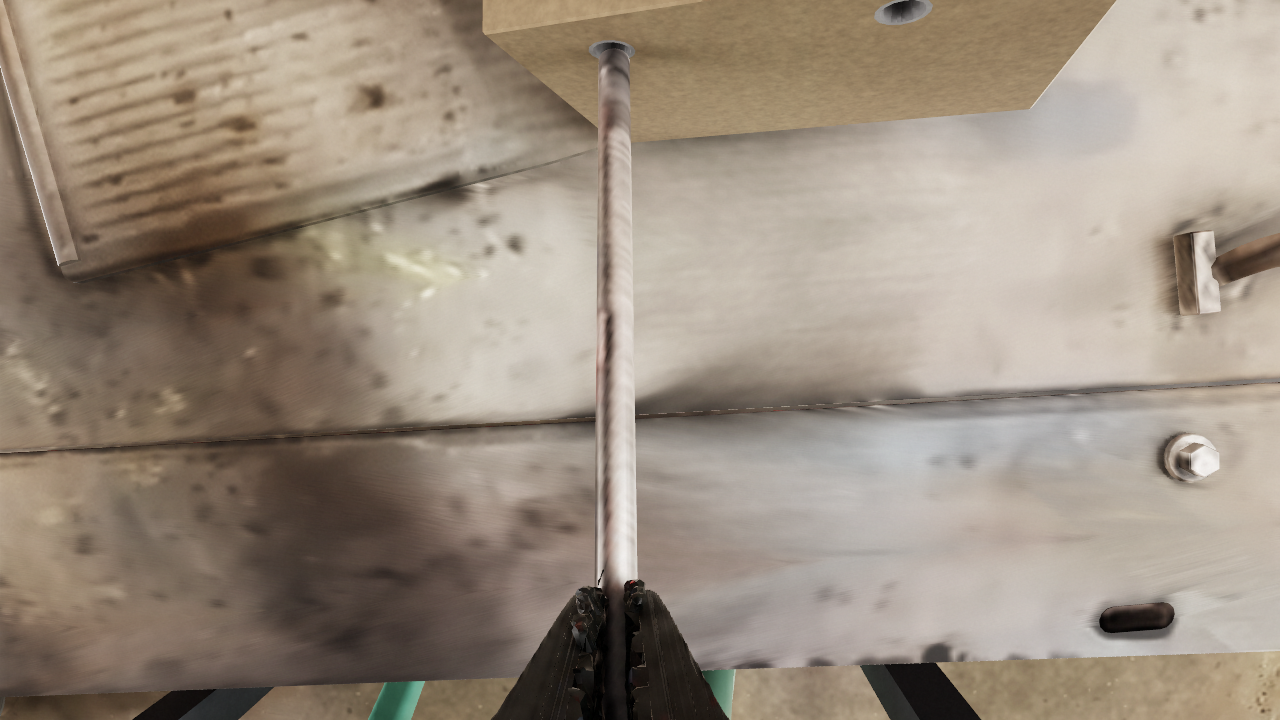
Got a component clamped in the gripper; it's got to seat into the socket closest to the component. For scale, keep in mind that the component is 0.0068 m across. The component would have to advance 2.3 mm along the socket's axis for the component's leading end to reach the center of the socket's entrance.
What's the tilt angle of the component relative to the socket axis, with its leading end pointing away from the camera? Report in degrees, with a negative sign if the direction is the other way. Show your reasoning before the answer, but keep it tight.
If it were straight, the component would be seen about 67° from end-on
It's seen about 44° from end-on
Its rear end leans 67 - 44 = 23° closer to the camera, so its leading end points farther from the camera
Answer: +23
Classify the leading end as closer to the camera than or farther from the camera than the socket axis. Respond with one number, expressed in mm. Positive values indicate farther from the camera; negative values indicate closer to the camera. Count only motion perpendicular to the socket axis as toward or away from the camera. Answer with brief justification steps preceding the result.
Leading end at x=614, y=61, socket at x=611, y=51
Gap along the axis ≈ 2.3 mm
Pushed straight in, it lands at x=614, y=50
Its miss has a component of 0.9 px closer to the camera
Scale that way ≈ 2.07 px/mm
Offset = 0.9 / 2.07 = 0.4 mm
Answer: -0.4
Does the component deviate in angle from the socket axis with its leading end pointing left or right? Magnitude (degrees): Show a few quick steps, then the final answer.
Leading end at x=614, y=61
50 mm back along its center line: x=614, y=264
If it were straight, that would be at x=610, y=293
The difference has a component of 3.3 px right
At about 4.91 px/mm, that's 3.3 / 4.91 = 0.7 mm
Its rear end leans asin(0.7 / 50) = 1° that way, so its leading end points left
Answer: 1° left
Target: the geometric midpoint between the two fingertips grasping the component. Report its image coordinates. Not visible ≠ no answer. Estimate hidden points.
x=616, y=619
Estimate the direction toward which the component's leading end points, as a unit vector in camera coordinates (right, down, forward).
[-0.02, -0.93, 0.35]
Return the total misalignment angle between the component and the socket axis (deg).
23
